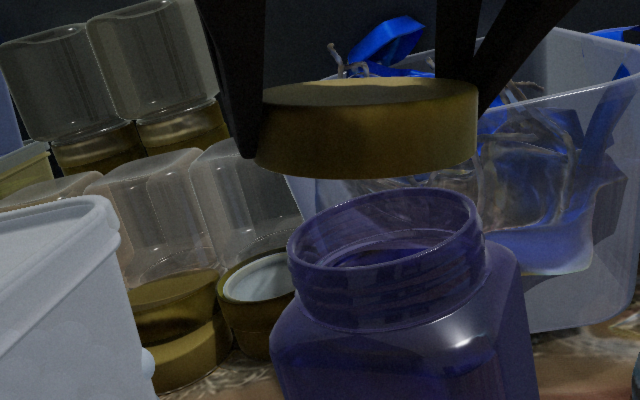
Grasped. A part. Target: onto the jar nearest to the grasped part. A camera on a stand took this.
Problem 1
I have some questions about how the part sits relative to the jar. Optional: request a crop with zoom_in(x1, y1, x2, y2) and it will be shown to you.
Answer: zoom_in(110, 10, 480, 380)
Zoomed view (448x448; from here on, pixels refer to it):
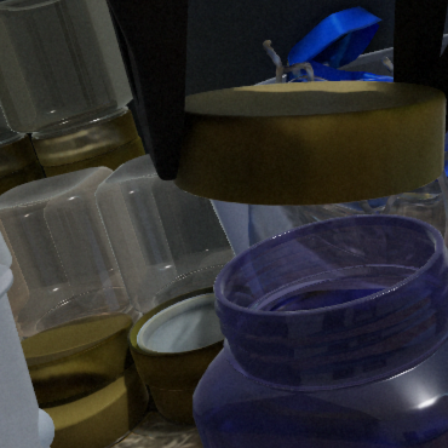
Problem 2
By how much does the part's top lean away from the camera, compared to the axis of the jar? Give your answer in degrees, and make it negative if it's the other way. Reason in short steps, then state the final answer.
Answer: If it were straight, the part would be seen about 76° from end-on
It's seen about 77° from end-on
Its top leans 77 - 76 = 1° further from the camera, so its lower end points nearer to the camera
=> 1
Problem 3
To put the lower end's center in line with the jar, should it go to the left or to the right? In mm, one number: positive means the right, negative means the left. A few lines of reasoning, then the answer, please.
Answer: Lower end at [305, 168], jar at [324, 257]
Gap along the axis ≈ 20.8 mm
Pushed straight on, it lands at [326, 256]
Its miss has a component of 1.4 px to the right
Scale that way ≈ 4.49 px/mm
Offset = 1.4 / 4.49 = 0.3 mm
=> -0.3
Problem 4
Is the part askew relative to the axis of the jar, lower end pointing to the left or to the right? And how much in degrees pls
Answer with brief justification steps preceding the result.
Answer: Lower end at [305, 168]
10 mm back along its center line: [303, 122]
If it were straight, that would be at [294, 123]
The difference has a component of 9.4 px to the right
At about 4.8 px/mm, that's 9.4 / 4.8 = 2.0 mm
Its top leans asin(2.0 / 10) = 12° that way, so its lower end points to the left
=> Left, 12 degrees
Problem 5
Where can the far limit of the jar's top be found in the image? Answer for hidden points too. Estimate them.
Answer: [316, 220]
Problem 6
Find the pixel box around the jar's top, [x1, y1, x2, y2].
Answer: [213, 213, 443, 314]
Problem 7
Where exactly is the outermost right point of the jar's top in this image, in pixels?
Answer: [440, 230]
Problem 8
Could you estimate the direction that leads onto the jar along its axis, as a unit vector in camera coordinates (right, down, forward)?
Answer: [0.25, 0.92, 0.31]
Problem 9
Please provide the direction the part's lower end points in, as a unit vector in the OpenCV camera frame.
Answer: [0.05, 0.95, 0.31]
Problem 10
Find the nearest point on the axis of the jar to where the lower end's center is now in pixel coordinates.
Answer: [304, 169]
